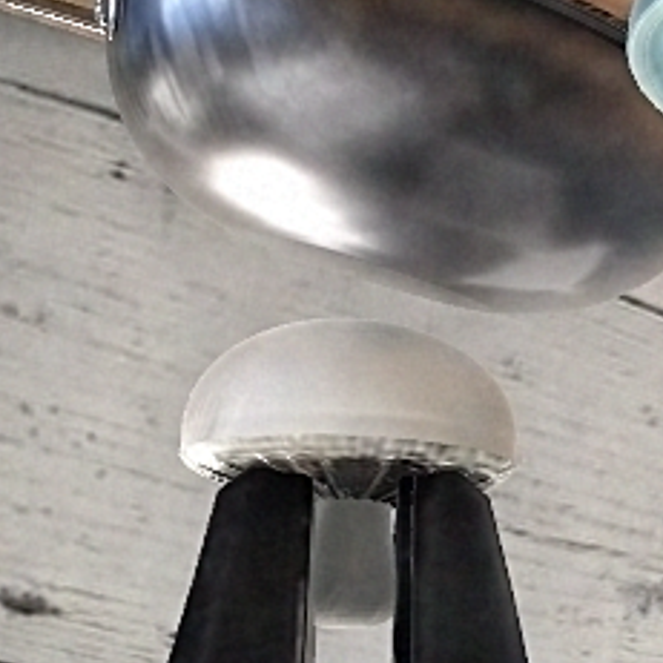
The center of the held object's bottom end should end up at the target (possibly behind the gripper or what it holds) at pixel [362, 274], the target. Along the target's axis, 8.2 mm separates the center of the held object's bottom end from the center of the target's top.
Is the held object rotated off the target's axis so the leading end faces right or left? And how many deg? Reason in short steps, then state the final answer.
Leading end at x=357, y=334
30 mm back along its center line: x=344, y=552
If it were straight, that would be at x=294, y=540
The difference has a component of 49.3 px right
At about 7.33 px/mm, that's 49.3 / 7.33 = 6.7 mm
Its back end leans asin(6.7 / 30) = 13° that way, so its leading end points left
Final answer: Left, 13 degrees
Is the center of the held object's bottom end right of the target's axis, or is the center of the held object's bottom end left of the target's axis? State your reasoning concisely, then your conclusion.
Leading end at x=357, y=334, target at x=362, y=274
Gap along the axis ≈ 8.2 mm
Pushed straight on, it lands at x=374, y=277
Its miss has a component of 13.5 px right
Scale that way ≈ 7.25 px/mm
Offset = 13.5 / 7.25 = 1.9 mm
Final answer: Right
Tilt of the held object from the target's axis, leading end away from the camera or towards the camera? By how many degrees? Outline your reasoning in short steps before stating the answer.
If it were straight, the held object would be seen about 89° from end-on
It's seen about 74° from end-on
Its back end leans 89 - 74 = 15° towards the camera, so its leading end points away from the camera
Final answer: Away, 15 degrees
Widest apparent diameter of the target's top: 316 px
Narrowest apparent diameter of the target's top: 20 px
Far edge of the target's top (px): x=360, y=282
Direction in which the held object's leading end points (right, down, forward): [0.05, -0.98, 0.19]
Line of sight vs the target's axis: 86 degrees
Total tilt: 20 degrees
